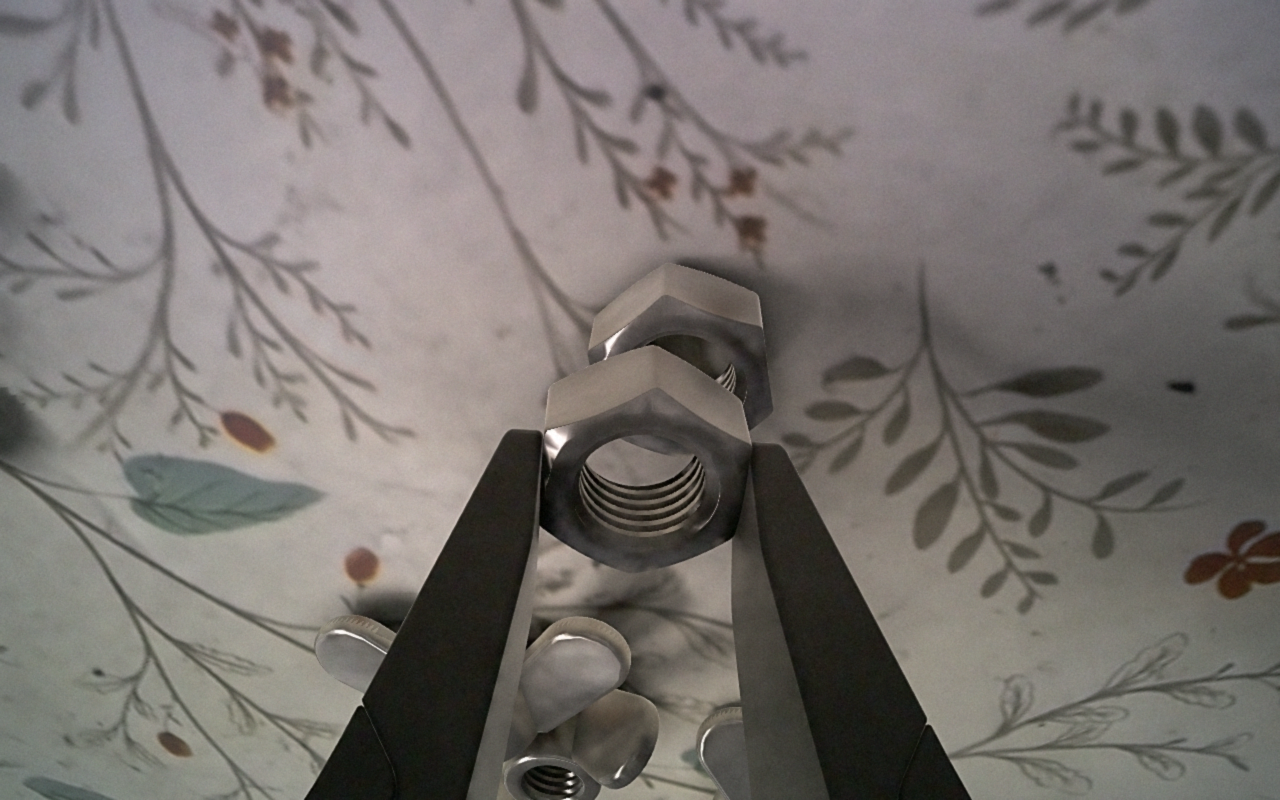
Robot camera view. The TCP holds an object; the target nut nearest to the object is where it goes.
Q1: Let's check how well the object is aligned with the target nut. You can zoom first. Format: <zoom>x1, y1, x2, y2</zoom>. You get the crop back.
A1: <zoom>360, 210, 870, 720</zoom>
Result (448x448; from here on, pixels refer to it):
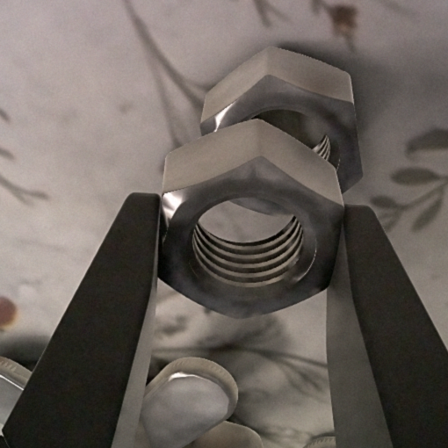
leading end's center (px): [246, 196]
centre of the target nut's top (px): [282, 156]
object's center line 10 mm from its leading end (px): [248, 239]
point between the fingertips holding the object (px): [239, 216]
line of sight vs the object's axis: 34°
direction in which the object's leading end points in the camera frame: [-0.03, -0.53, 0.85]
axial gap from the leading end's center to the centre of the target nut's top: 10.1 mm
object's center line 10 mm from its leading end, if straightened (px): [242, 241]
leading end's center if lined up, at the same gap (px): [281, 195]
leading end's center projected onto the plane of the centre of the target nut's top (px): [249, 157]
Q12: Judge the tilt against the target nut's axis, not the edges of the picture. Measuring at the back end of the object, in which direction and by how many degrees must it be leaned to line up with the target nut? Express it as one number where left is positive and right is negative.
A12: +5°
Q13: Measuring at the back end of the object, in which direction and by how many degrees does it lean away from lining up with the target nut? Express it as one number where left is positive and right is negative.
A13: -5°
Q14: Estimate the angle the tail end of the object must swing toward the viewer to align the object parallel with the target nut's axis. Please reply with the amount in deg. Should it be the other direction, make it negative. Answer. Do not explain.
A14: -2
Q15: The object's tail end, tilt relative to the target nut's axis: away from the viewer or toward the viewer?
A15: toward
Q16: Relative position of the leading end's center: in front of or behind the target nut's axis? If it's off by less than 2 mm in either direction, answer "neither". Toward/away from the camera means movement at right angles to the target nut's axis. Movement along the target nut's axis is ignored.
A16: neither
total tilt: 5°
